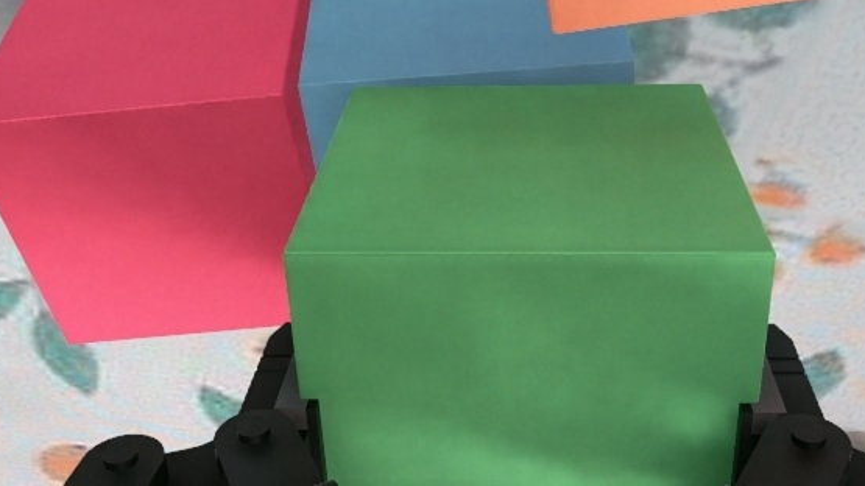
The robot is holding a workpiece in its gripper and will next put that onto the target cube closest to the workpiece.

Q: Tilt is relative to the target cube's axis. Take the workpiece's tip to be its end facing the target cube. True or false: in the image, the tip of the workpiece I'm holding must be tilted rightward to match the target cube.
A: False
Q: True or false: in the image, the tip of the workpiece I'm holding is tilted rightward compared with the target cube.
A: True
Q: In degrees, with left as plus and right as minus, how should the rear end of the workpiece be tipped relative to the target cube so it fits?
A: -3°
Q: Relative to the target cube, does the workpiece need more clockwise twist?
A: No.
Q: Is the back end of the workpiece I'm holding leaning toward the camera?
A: Yes.
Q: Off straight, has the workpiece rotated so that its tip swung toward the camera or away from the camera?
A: Away from the camera
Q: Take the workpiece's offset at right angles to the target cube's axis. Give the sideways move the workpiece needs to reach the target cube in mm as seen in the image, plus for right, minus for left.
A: -11 mm
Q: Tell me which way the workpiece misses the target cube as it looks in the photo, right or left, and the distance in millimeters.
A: Right, 11 millimeters
